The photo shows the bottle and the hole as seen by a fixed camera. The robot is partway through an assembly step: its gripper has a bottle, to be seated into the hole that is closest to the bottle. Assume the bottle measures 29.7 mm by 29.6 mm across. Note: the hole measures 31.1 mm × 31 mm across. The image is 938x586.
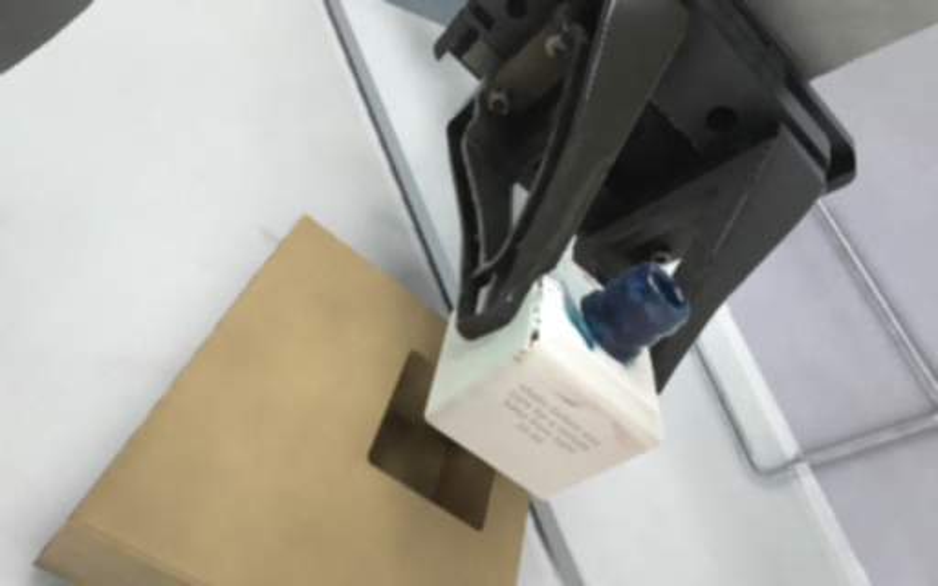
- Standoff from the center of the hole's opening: 21.6 mm
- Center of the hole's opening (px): (444, 436)

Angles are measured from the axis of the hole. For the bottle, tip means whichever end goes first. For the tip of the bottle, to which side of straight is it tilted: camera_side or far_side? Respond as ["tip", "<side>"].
["tip", "camera_side"]

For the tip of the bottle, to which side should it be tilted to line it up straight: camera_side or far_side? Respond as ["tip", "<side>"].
["tip", "far_side"]
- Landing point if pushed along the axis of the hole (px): (429, 438)
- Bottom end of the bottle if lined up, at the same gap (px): (509, 401)

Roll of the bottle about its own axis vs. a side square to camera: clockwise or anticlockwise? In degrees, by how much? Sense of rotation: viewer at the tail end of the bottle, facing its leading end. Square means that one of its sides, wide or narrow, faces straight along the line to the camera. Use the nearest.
34° anticlockwise
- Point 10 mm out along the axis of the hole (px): (472, 421)
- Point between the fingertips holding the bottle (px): (546, 381)
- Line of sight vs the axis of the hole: 43°

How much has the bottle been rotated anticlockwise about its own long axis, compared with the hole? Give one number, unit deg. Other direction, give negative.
0

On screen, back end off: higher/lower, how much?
Higher, 4°

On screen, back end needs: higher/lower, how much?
Lower, 4°
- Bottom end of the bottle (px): (493, 402)

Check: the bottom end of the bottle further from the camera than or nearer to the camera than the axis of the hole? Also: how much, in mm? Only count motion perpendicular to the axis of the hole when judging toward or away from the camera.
4.3 mm nearer

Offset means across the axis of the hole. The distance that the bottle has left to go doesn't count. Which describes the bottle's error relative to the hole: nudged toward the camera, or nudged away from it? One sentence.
It's nudged toward the camera.
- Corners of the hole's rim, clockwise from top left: (410, 347), (506, 416), (482, 533), (365, 460)
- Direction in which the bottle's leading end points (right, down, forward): [-0.65, 0.54, 0.53]
